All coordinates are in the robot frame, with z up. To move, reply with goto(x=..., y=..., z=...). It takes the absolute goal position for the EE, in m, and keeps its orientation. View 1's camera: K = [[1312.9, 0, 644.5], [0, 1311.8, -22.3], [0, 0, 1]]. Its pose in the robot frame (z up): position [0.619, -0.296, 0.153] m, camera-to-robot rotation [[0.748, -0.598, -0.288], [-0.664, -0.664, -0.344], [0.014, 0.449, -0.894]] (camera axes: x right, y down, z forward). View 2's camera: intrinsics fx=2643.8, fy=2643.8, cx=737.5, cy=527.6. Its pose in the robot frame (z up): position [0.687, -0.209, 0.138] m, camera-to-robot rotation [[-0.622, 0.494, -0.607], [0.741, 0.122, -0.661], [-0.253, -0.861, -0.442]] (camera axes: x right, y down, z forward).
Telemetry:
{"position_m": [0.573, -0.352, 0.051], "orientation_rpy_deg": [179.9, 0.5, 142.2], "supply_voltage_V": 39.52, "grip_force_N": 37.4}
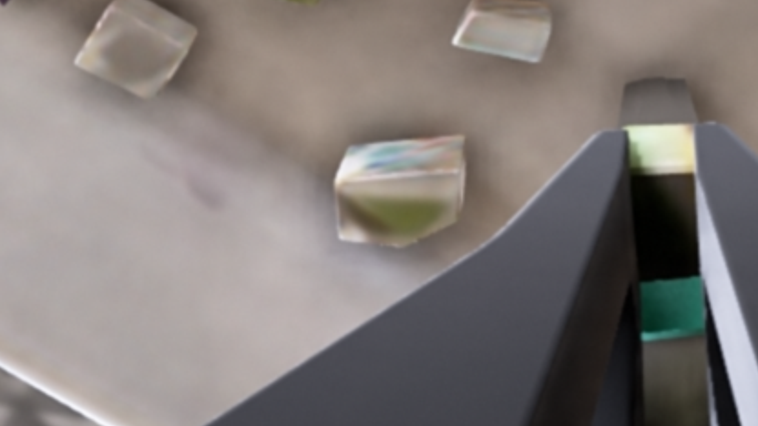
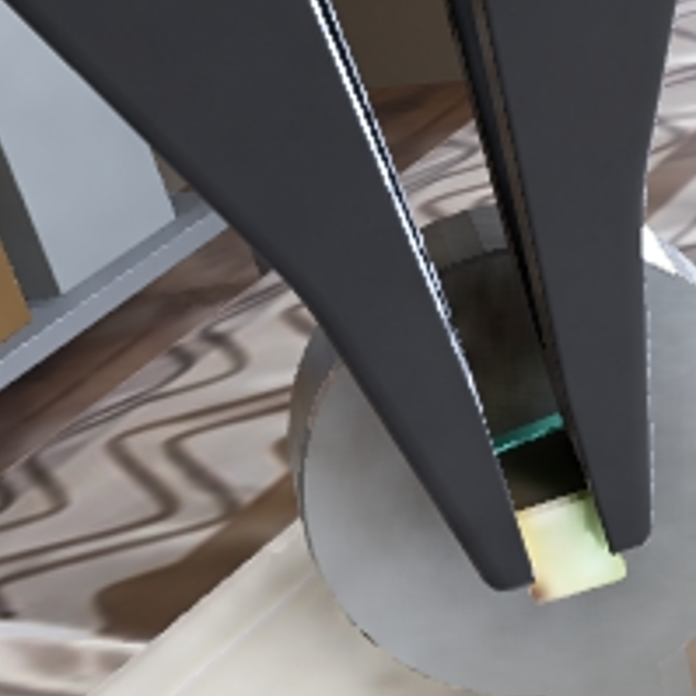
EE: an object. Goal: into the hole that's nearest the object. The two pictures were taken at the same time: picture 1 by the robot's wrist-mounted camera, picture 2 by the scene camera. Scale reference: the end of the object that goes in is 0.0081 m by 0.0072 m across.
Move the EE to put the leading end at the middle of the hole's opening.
goto(x=0.567, y=-0.359, z=0.047)
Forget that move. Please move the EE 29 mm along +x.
goto(x=0.602, y=-0.352, z=0.051)
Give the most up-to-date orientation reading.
[179.9, 0.5, 142.2]
